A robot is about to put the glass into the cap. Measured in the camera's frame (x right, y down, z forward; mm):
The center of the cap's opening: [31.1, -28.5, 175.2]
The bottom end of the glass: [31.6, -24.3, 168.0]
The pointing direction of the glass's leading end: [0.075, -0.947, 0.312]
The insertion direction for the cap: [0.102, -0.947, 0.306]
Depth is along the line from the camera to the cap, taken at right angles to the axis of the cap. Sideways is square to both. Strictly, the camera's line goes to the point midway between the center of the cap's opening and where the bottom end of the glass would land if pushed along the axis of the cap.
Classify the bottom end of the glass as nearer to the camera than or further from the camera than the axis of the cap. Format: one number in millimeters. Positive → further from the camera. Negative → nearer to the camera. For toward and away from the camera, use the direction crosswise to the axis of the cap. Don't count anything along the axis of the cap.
-5.3
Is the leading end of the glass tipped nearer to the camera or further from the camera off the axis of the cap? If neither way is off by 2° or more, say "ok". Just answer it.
ok
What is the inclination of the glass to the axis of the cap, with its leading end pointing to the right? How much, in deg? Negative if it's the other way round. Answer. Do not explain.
-1.6
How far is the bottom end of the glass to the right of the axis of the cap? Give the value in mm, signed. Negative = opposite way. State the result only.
1.9
